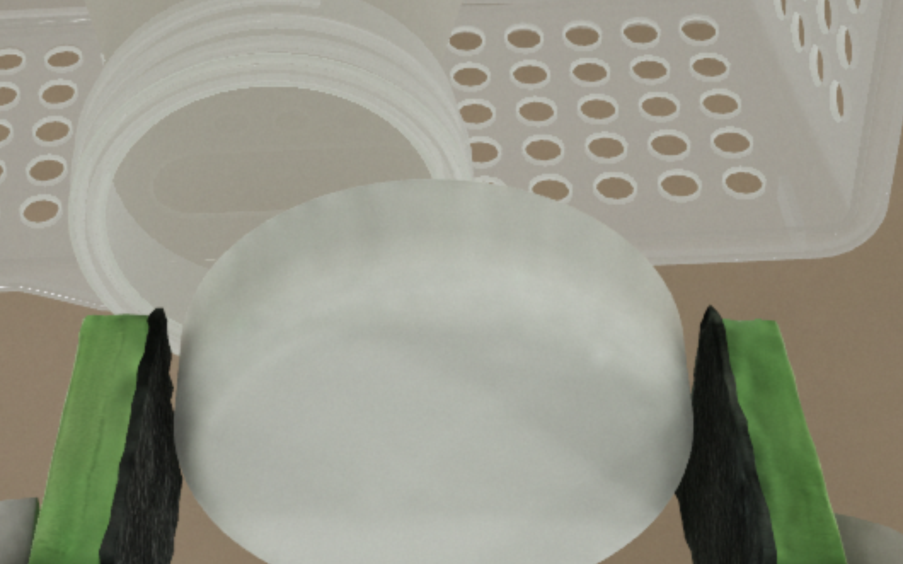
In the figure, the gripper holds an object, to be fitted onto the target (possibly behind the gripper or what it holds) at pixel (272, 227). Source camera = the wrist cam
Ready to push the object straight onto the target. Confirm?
Not yet. Swing the object's rear end 3° right and 6° to the near side, pivoting on its leading end. Move the object 16.6 mm left and 5.1 mm to the near side. Then push it straight on.
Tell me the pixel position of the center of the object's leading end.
(431, 354)
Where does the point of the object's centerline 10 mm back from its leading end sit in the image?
(432, 429)
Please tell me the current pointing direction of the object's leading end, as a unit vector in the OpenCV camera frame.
[0.01, -0.66, 0.75]
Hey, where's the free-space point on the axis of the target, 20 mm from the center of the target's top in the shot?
(271, 352)
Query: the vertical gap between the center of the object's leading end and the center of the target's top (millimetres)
16.1
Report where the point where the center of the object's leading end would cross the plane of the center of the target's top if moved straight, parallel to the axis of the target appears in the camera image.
(422, 255)
